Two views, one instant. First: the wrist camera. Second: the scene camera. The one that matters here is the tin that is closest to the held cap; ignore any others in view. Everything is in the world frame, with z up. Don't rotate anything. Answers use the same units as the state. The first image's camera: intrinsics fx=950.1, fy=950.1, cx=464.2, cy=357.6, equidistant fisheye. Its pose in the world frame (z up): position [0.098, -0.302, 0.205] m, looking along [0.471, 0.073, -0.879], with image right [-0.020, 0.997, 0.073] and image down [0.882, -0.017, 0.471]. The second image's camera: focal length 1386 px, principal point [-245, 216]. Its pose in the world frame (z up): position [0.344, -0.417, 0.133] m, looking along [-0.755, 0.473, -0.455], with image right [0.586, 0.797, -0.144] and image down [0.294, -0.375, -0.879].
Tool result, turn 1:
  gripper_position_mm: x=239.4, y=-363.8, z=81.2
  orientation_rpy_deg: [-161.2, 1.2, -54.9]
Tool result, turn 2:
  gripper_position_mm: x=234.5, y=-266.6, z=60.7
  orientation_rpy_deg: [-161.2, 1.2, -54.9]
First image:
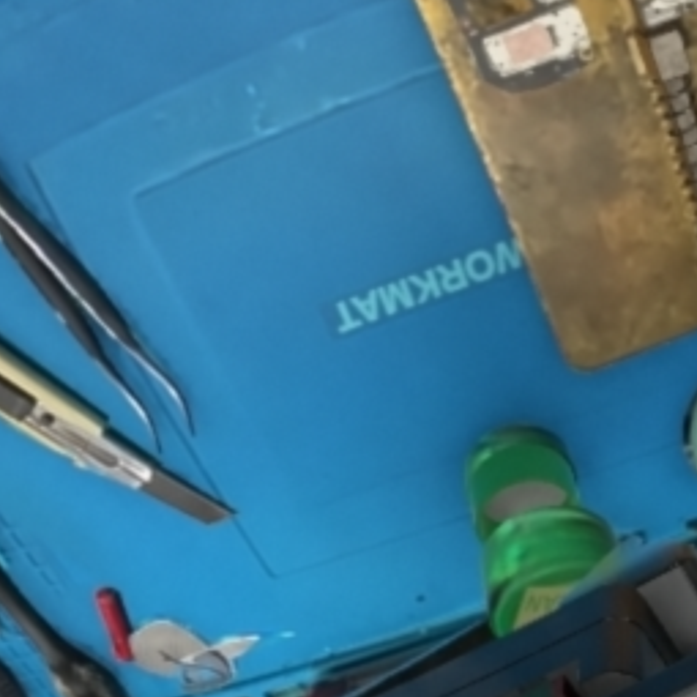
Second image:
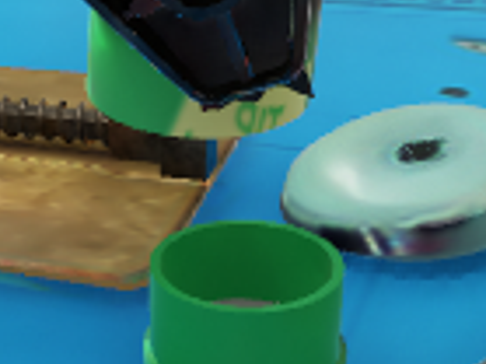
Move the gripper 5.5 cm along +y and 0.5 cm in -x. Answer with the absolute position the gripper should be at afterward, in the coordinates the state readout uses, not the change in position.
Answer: x=229.5, y=-211.6, z=60.7
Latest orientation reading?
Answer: [-161.2, 1.2, -54.9]
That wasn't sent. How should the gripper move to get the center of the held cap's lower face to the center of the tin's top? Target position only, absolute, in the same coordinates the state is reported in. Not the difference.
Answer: x=243.4, y=-267.4, z=36.4
